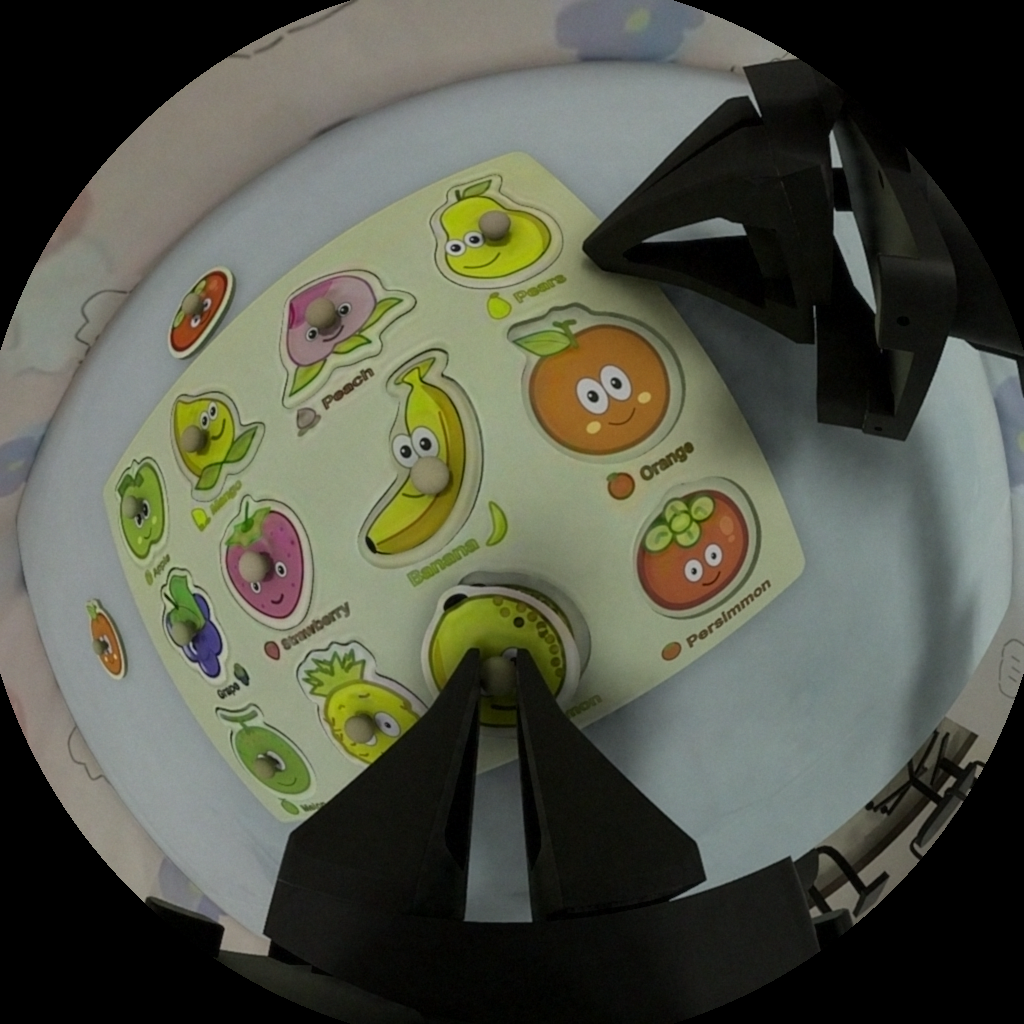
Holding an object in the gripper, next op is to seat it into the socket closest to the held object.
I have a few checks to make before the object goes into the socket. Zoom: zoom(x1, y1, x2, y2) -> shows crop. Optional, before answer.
zoom(370, 470, 690, 790)
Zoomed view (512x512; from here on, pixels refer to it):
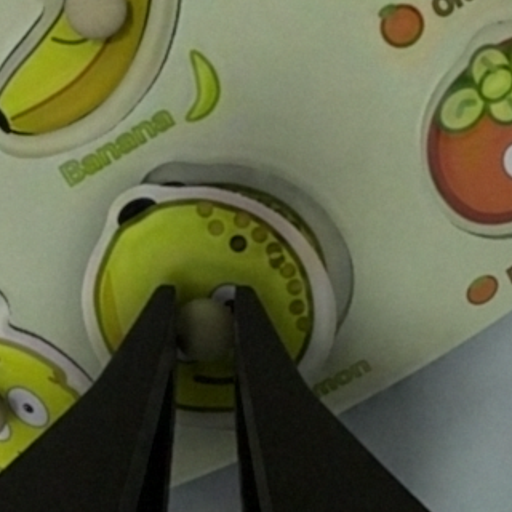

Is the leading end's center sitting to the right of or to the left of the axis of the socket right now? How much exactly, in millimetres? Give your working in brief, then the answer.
Leading end at (207, 311), socket at (233, 282)
Gap along the axis ≈ 7.8 mm
Pushed straight in, it lands at (209, 296)
Its miss has a component of 22.3 px left
Scale that way ≈ 4.69 px/mm
Offset = 22.3 / 4.69 = 4.8 mm
Answer: 4.8 mm left

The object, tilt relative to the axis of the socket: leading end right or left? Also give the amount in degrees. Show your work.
Leading end at (207, 311)
10 mm back along its center line: (206, 325)
If it were straight, that would be at (204, 333)
The difference has a component of 1.2 px right
At about 5.39 px/mm, that's 1.2 / 5.39 = 0.2 mm
Its tail end leans asin(0.2 / 10) = 1° that way, so its leading end points left
Answer: 1° left

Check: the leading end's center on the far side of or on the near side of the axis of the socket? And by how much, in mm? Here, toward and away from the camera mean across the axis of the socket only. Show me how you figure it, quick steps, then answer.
Leading end at (207, 311), socket at (233, 282)
Gap along the axis ≈ 7.8 mm
Pushed straight in, it lands at (209, 296)
Its miss has a component of 15.1 px to the far side
Scale that way ≈ 4.2 px/mm
Offset = 15.1 / 4.2 = 3.6 mm
Answer: 3.6 mm to the far side

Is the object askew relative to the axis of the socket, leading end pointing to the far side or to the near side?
far side
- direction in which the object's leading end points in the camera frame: [-0.01, 0.14, 0.99]
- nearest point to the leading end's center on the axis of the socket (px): (232, 297)
